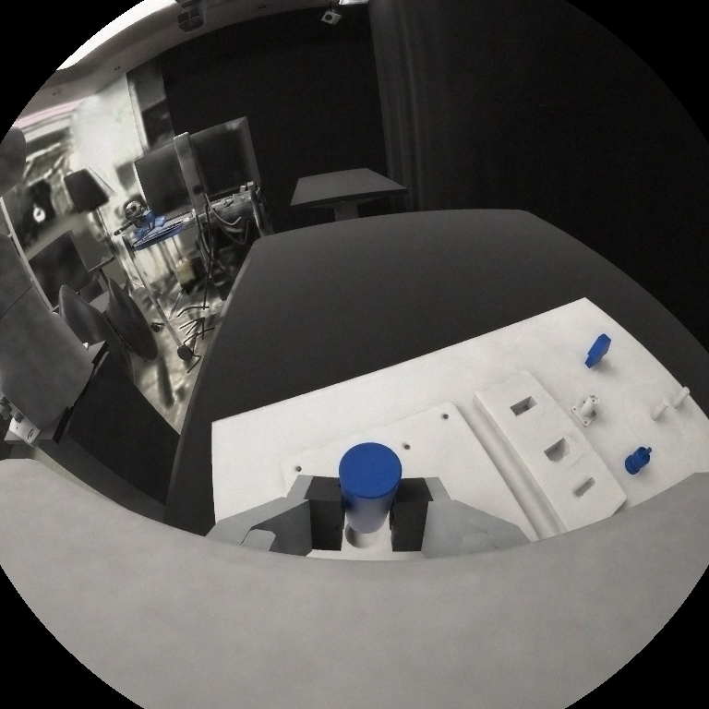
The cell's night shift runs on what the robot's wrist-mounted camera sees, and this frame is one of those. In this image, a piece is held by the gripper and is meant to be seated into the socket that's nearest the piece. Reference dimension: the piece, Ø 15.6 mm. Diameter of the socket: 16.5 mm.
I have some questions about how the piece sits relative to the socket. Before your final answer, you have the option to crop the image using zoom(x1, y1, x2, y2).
zoom(320, 450, 430, 560)
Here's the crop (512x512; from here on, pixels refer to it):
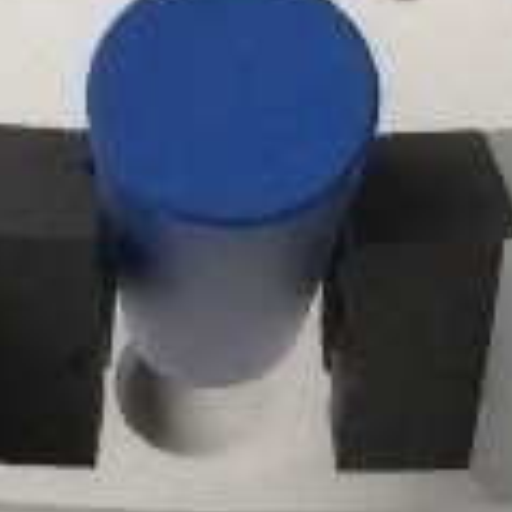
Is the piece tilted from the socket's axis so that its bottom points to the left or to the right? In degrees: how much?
Left, 6 degrees
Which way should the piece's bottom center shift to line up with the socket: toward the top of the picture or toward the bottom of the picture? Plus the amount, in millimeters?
Down, 1.7 mm
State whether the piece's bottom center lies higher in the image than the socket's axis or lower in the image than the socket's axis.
Higher
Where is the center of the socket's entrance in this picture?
x=196, y=381
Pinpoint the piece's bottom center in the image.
x=213, y=304
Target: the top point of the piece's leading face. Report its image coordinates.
x=212, y=221
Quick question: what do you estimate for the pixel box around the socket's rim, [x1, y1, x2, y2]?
[116, 307, 276, 455]
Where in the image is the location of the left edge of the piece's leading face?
x=121, y=304
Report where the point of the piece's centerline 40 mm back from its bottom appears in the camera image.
x=228, y=147
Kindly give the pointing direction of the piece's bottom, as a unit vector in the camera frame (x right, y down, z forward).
[0.01, 0.72, 0.69]
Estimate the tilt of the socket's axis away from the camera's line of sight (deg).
12 degrees
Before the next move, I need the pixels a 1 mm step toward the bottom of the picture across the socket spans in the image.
8.9
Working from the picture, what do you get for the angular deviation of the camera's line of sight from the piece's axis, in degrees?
14 degrees
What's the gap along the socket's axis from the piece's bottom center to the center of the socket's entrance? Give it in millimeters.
Can't tell exactly from nearly end-on: roughly 19 to 34 mm. A look from the side would settle it.
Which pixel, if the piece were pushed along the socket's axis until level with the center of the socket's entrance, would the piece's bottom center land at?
x=235, y=364
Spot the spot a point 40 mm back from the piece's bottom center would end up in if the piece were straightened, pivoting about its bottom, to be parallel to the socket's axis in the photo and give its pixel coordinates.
x=156, y=145
